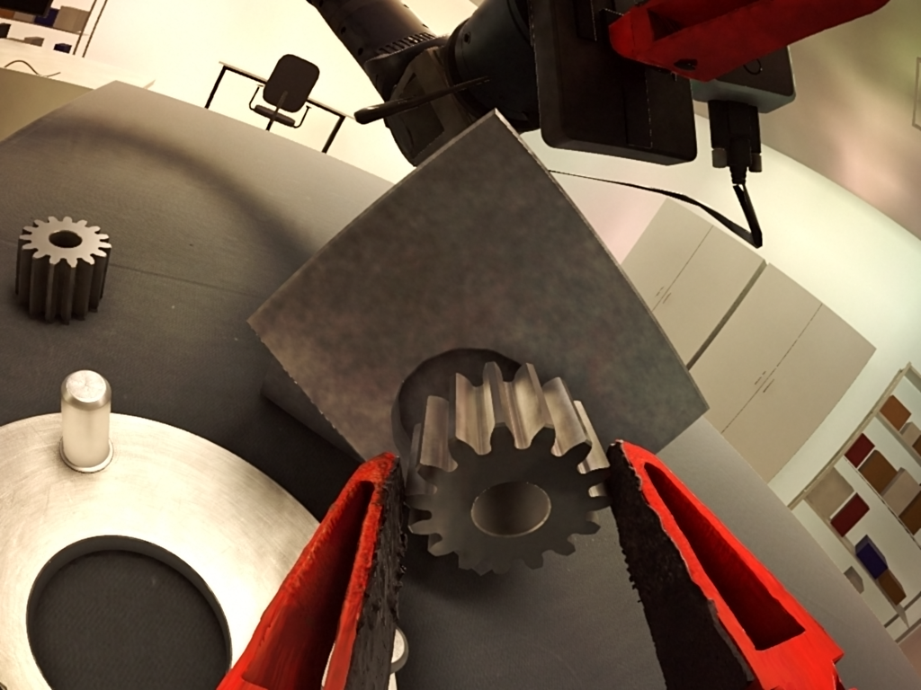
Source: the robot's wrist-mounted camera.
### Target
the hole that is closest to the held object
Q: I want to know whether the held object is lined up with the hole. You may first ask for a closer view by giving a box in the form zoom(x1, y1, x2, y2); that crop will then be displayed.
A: zoom(300, 220, 720, 640)
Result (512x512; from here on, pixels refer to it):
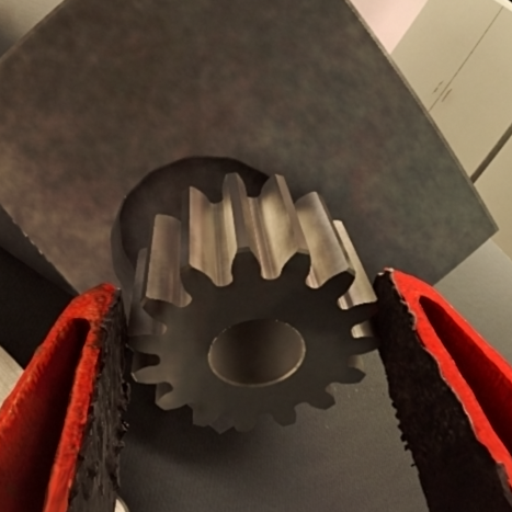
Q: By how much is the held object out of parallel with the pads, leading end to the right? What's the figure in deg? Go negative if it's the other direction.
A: 0
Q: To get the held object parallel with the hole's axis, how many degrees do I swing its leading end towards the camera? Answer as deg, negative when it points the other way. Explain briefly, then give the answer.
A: If it were straight, the held object would be seen about 23° from end-on
It's seen about 36° from end-on
Its back end leans 36 - 23 = 13° further from the camera, so its leading end points nearer to the camera
Final answer: -13
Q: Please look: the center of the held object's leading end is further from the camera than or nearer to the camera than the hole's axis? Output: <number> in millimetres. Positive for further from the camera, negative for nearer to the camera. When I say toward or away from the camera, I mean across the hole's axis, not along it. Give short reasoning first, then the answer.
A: Leading end at [244, 266], hole at [205, 249]
Gap along the axis ≈ 13.2 mm
Pushed straight in, it lands at [239, 243]
Its miss has a component of 1.1 px nearer to the camera
Scale that way ≈ 4.15 px/mm
Offset = 1.1 / 4.15 = 0.3 mm
Final answer: -0.3
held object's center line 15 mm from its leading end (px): [251, 314]
